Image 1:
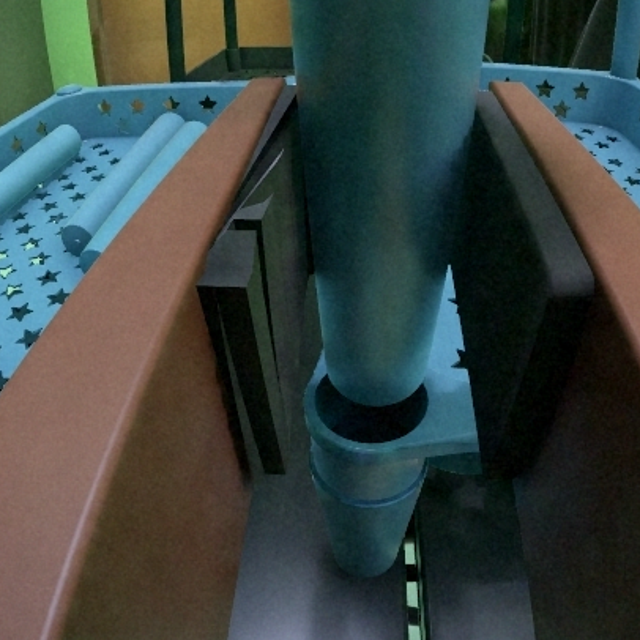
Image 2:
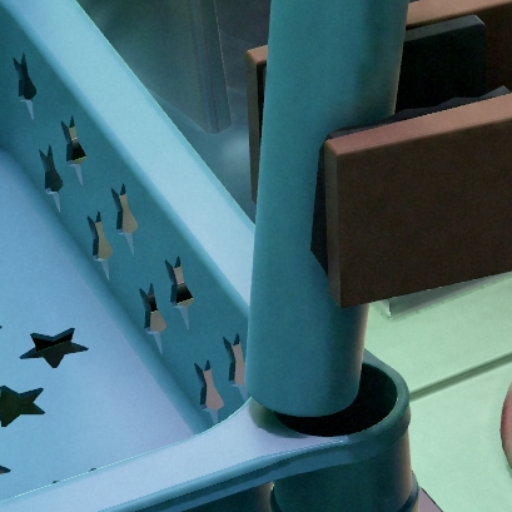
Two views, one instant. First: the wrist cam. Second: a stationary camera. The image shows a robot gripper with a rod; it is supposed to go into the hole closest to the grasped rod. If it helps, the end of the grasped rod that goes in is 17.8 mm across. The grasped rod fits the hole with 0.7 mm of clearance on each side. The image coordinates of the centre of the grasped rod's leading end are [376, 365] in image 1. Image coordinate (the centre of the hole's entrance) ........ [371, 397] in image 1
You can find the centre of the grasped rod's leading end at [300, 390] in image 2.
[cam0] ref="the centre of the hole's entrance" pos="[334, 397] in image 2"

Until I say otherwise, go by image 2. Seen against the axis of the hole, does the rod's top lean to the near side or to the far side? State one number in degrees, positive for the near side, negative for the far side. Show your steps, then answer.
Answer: If it were straight, the rod would be seen about 54° from end-on
It's seen about 58° from end-on
Its top leans 58 - 54 = 4° to the far side, so its leading end points to the near side
Answer: -4

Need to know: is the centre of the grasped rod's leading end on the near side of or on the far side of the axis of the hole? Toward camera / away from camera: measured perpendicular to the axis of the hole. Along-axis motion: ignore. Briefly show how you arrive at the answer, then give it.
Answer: Image 2: leading end at [300, 390], hole at [334, 397]
Image 1: leading end at [376, 365], hole at [371, 397]
Let g be the gap along the axis, d the offset away from image 2's camera, and s the offset to the right in image 2
s ≈ -5.0 mm
In image 2 it looks 1.5 mm out along the axis: 0.8 g + 0.6 d = 1.5
In image 1 it looks 0.7 mm across the axis (right is positive): 0.94 d - 0.34 s = 0.7
Solving: g = 2.7 mm, d = -1.1 mm
Answer: Near side

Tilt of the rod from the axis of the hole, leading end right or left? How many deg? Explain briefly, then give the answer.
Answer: Leading end at [300, 390]
50 mm back along its center line: [329, 102]
If it were straight, that would be at [270, 115]
The difference has a component of 60.6 px right
At about 6.85 px/mm, that's 60.6 / 6.85 = 8.8 mm
Its top leans asin(8.8 / 50) = 10° that way, so its leading end points left
Answer: 10° left
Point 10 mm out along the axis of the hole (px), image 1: [372, 357]
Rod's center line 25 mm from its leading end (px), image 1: [380, 268]
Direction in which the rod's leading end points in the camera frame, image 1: [0.01, 0.78, 0.62]
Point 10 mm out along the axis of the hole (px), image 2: [328, 344]
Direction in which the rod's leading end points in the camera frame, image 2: [-0.10, 0.87, 0.49]
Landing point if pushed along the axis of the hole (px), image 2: [302, 404]
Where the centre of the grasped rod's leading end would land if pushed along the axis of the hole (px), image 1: [375, 376]
